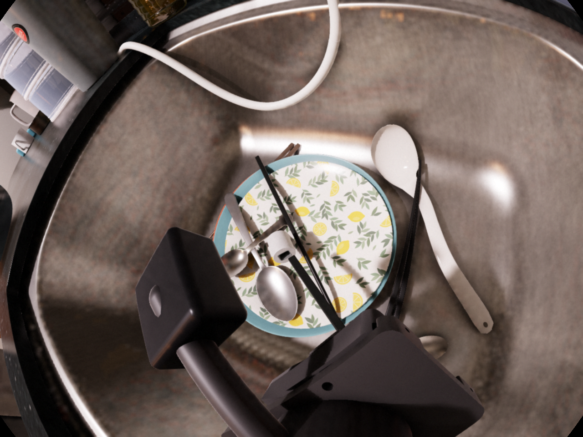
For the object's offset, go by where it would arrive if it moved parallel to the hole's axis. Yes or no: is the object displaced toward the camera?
Yes

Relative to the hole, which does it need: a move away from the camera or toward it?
away

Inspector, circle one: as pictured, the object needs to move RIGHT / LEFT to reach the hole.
Left

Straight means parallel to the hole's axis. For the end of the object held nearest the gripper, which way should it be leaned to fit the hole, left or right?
left

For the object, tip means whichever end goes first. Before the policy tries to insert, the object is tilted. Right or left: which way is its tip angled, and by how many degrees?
Left, 9 degrees
